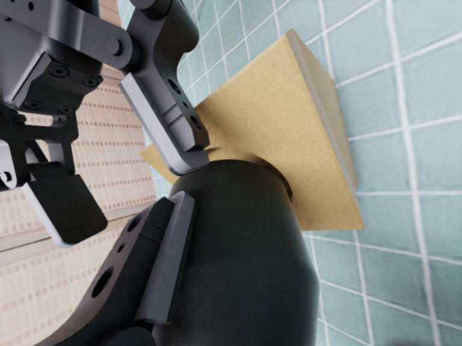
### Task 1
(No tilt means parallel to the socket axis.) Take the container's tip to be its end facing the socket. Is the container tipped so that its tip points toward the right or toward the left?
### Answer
Its tip points toward the left.

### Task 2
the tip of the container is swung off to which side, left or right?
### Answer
left

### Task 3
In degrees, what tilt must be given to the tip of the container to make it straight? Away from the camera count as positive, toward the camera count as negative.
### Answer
-14°

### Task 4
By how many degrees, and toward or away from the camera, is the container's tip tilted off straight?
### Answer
14 degrees, away from the camera.

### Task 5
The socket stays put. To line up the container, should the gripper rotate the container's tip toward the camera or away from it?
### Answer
Rotate the tip 14° toward the camera.
